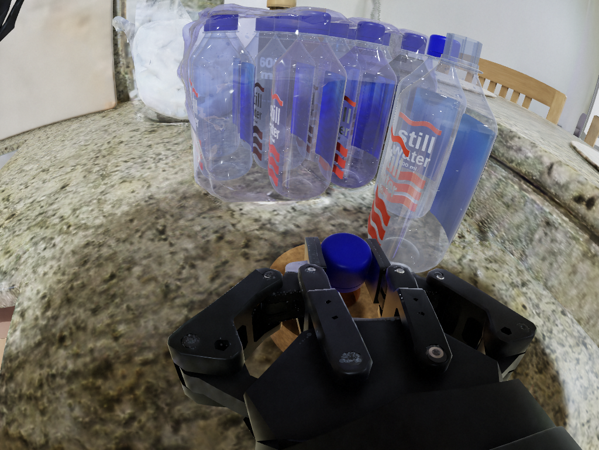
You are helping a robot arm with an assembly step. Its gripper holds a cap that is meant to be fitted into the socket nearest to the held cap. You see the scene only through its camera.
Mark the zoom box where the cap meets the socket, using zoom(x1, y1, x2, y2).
zoom(260, 220, 400, 360)
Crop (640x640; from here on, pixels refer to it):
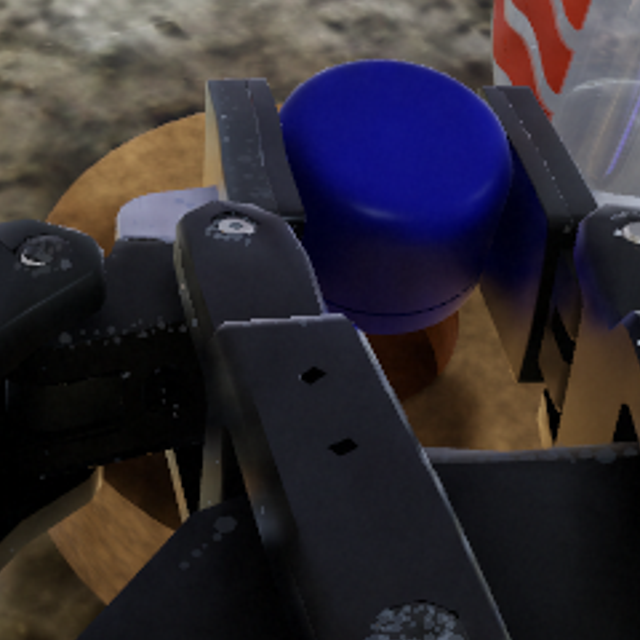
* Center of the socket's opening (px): (331, 304)
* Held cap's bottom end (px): (370, 243)
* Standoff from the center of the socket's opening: 8 mm
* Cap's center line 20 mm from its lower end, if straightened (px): (402, 128)
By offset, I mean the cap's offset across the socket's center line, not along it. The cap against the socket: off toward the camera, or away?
away
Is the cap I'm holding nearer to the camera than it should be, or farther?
It's farther than it should be.
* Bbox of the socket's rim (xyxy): [200, 209, 459, 411]
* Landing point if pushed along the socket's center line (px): (358, 285)
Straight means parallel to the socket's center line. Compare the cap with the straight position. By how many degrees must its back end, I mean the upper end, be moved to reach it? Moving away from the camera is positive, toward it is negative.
+3°
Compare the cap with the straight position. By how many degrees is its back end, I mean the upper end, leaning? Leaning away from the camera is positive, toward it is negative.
-3°
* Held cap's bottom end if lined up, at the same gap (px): (342, 262)
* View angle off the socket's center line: 41°
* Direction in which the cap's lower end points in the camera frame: [-0.06, 0.76, 0.65]
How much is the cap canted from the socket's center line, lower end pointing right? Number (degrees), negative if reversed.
+1
